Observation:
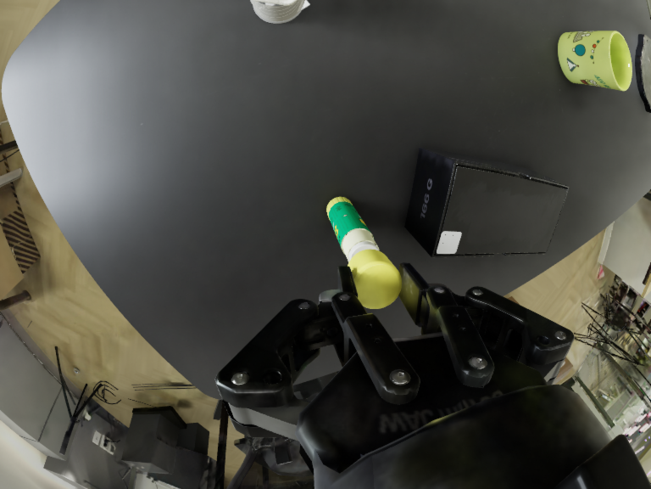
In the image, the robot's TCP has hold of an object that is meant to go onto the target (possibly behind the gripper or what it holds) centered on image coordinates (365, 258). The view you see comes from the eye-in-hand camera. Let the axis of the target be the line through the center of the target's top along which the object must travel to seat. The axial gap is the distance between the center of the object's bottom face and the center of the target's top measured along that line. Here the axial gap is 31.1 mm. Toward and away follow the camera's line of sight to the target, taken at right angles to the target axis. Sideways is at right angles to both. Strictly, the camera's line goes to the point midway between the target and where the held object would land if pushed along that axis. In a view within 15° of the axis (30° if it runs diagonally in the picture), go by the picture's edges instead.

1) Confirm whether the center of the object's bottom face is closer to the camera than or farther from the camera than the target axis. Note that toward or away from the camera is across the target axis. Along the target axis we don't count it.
closer

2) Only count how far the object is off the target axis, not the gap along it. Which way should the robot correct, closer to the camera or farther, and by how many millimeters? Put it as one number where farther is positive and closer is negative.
+10.9 mm

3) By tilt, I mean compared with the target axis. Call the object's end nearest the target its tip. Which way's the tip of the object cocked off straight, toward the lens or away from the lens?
Away

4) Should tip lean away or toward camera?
toward
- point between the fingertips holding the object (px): x=373, y=278
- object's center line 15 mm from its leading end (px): x=373, y=278
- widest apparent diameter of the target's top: 31 px
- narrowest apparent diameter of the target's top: 26 px
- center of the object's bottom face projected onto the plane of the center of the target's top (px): x=358, y=249
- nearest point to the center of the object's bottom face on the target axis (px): x=376, y=280
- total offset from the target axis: 11.0 mm
